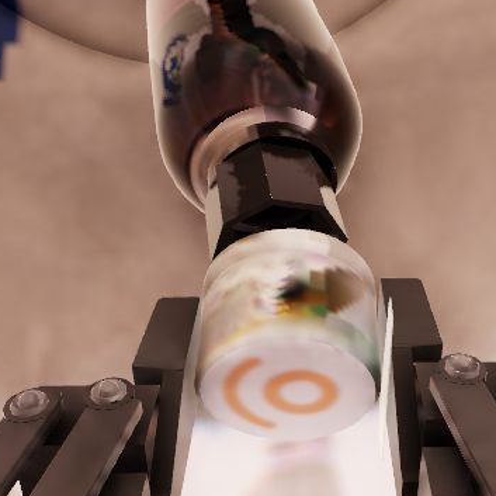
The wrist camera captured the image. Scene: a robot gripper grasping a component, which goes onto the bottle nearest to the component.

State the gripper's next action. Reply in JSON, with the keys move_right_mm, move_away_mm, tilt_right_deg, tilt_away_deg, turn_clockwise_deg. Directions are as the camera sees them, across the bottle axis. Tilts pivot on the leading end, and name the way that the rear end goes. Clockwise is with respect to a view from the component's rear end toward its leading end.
{"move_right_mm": -0.3, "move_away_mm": 0.3, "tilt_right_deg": 10, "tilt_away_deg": 1, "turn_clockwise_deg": 0}
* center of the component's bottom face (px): [290, 293]
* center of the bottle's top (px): [279, 251]
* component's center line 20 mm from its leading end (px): [288, 387]
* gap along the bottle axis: 11.4 mm
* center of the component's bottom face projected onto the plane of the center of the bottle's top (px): [281, 250]
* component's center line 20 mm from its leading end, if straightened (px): [310, 385]
